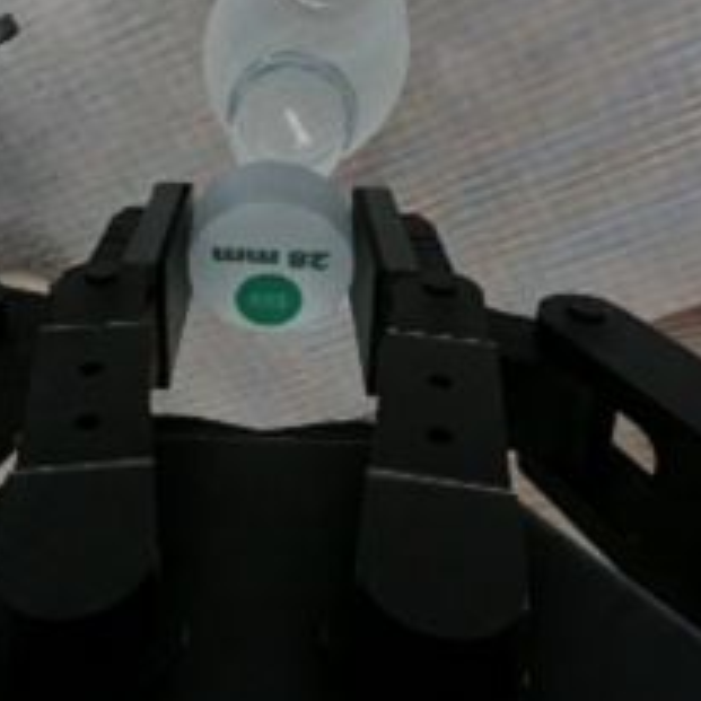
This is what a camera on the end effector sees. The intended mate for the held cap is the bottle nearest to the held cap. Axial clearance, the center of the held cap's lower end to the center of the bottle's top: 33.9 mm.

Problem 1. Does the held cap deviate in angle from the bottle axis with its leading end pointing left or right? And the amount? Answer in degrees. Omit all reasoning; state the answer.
left, 5.8°
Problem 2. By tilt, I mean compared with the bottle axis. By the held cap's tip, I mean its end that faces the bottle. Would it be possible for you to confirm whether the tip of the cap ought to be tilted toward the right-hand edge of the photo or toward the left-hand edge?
It ought to be tilted toward the right-hand edge.
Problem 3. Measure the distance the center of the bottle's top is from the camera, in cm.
19.1 cm
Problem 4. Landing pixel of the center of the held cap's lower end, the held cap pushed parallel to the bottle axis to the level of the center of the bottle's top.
[285, 159]
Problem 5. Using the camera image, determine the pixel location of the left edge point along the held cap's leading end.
[192, 215]
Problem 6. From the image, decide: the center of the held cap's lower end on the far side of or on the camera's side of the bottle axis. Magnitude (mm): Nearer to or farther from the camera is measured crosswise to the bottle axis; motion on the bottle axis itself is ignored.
far side, 5 mm
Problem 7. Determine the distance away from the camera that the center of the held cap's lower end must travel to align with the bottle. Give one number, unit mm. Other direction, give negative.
-5
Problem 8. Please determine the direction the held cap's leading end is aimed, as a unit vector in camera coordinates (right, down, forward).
[0.04, -0.51, 0.86]
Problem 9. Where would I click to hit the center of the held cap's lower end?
[271, 228]
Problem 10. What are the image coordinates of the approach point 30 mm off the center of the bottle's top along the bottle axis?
[274, 196]
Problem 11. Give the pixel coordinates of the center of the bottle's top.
[286, 139]
